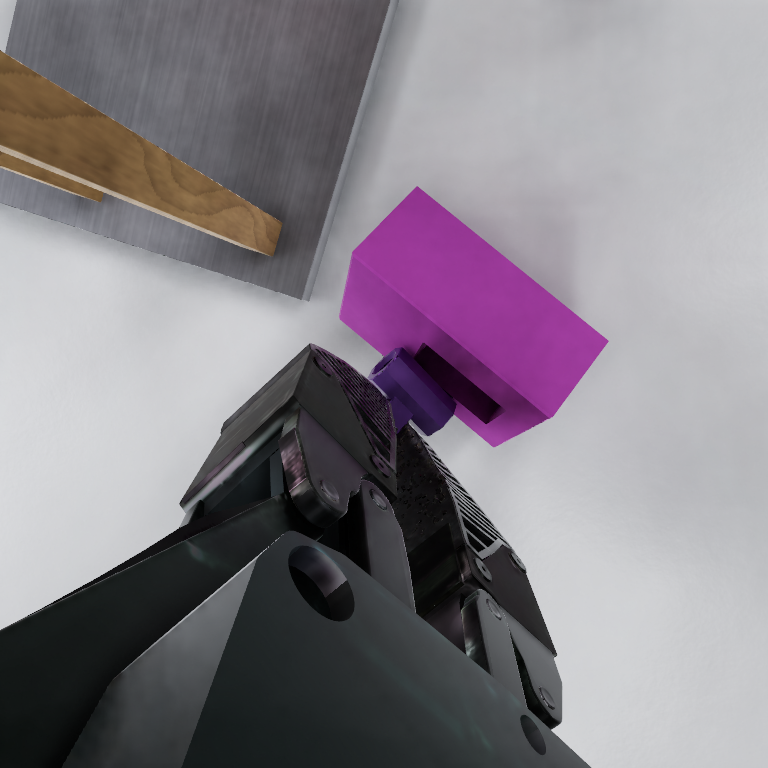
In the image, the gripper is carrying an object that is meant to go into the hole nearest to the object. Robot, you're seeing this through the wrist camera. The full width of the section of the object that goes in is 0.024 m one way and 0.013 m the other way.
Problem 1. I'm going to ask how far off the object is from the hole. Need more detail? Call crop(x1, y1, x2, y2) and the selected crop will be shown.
crop(320, 220, 600, 500)
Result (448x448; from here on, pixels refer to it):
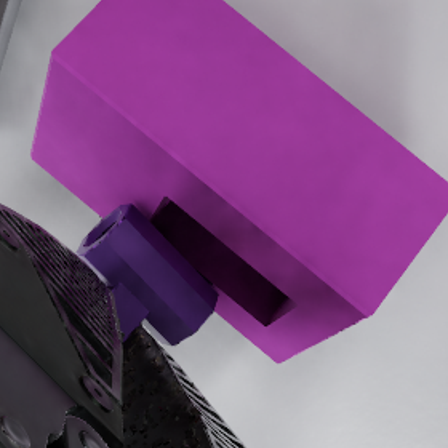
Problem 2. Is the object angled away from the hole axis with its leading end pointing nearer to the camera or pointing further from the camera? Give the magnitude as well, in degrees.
nearer, 5°
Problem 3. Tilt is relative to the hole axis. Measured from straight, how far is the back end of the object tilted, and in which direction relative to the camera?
5°, away from the camera
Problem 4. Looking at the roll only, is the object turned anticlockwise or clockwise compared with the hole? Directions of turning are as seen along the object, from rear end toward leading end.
clockwise
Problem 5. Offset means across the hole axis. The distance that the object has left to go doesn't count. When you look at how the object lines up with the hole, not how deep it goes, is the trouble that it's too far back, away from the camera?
Yes
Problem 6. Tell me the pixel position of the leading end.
(170, 249)
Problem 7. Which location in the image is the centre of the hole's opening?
(217, 264)
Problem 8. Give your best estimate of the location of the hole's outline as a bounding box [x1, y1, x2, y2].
[145, 195, 298, 327]
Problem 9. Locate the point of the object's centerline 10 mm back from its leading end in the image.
(134, 289)
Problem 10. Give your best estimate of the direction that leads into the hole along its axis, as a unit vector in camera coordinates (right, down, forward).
[0.63, -0.72, 0.30]
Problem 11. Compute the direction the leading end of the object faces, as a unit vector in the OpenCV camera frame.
[0.66, -0.72, 0.20]
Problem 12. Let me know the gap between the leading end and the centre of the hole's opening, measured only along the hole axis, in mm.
0.8 mm
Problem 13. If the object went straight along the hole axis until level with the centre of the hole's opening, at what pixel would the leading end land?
(173, 246)
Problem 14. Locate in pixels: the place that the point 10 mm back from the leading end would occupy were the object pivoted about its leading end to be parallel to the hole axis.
(136, 289)
